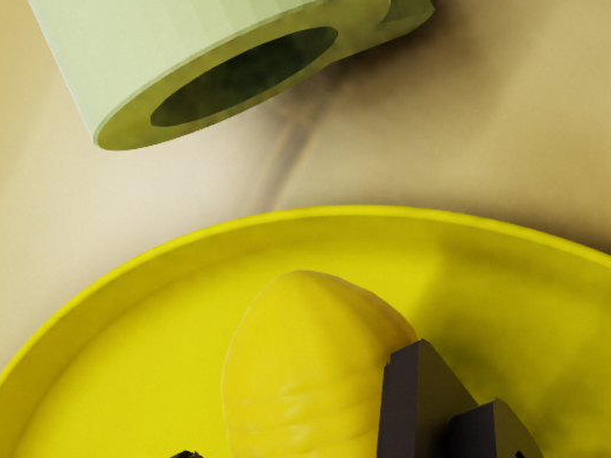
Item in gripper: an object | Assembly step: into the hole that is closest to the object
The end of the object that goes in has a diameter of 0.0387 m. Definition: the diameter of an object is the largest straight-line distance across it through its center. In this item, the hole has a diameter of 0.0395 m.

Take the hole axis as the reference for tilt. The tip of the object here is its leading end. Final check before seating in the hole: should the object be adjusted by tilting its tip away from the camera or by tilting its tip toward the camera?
It should be adjusted by tilting its tip 2° away from the camera.
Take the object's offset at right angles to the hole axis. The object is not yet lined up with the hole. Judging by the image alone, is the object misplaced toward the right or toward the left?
Toward the left
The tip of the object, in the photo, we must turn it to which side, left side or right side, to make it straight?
left
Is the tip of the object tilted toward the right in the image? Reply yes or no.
yes
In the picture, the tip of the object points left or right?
right
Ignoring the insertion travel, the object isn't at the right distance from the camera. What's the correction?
Move it farther from the camera.
